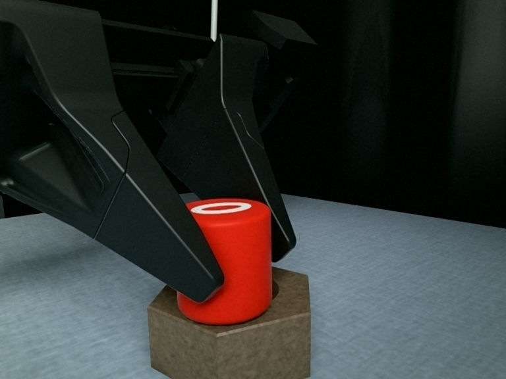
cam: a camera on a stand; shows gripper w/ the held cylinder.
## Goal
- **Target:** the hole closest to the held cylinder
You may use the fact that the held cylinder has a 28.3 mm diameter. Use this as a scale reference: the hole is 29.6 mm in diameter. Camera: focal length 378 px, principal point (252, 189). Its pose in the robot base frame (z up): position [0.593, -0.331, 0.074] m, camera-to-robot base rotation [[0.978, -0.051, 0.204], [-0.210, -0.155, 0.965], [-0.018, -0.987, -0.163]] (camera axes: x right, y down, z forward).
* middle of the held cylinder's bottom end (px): (225, 301)
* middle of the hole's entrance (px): (234, 288)
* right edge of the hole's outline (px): (278, 286)
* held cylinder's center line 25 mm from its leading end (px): (222, 222)
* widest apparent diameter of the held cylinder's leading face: 94 px
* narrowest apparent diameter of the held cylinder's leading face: 46 px
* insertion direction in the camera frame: [0.02, 0.99, 0.16]
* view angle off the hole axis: 66 degrees
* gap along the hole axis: 1 mm
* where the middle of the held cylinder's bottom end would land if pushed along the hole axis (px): (225, 304)
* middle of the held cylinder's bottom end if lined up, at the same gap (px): (234, 286)
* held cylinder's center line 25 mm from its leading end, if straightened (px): (222, 221)
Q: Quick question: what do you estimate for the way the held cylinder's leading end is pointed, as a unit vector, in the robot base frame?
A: [0.01, 0.03, -1.00]
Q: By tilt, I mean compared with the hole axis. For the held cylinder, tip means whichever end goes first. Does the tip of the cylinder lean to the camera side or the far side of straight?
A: It leans to the far side, by 2°.
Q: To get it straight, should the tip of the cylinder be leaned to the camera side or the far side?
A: Lean it 2° to the camera side.
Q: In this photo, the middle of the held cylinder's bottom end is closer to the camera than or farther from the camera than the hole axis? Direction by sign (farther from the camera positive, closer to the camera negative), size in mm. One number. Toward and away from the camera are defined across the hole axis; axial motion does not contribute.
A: -11
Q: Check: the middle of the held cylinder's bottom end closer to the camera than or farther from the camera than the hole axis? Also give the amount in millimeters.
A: closer, 11 mm
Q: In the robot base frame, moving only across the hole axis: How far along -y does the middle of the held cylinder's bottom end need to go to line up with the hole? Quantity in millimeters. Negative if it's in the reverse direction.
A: -10
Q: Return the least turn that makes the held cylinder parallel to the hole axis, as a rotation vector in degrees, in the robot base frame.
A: [-2, 1, 0]
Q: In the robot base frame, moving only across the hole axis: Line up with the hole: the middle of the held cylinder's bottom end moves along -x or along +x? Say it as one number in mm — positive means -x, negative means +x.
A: -5
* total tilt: 2 degrees
